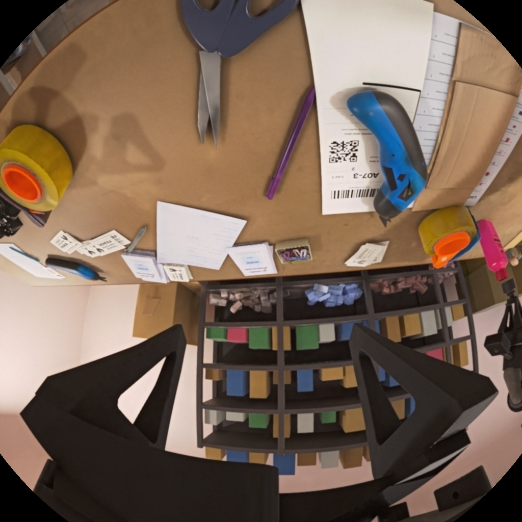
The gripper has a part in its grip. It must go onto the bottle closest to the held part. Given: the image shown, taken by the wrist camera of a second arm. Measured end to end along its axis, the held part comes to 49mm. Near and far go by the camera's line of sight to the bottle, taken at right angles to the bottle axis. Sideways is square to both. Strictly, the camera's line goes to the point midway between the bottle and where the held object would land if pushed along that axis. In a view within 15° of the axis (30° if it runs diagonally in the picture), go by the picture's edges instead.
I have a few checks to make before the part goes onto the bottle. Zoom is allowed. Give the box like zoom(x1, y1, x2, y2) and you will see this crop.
zoom(422, 230, 522, 330)
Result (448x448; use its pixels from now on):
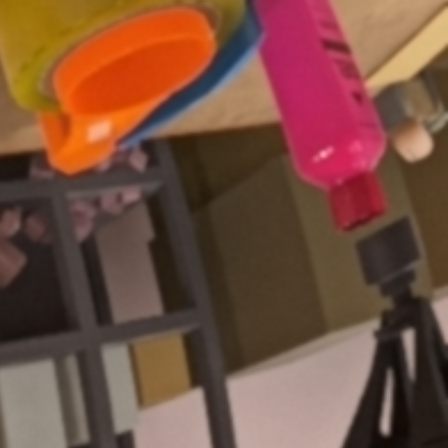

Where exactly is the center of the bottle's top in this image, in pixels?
[362, 221]

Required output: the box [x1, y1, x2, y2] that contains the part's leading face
[353, 214, 410, 244]

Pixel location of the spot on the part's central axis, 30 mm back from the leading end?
[399, 289]

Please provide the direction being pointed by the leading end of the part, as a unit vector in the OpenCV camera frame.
[-0.09, -0.90, 0.42]

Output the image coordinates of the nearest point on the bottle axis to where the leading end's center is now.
[365, 233]

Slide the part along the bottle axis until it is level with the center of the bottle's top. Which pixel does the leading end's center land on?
[378, 218]
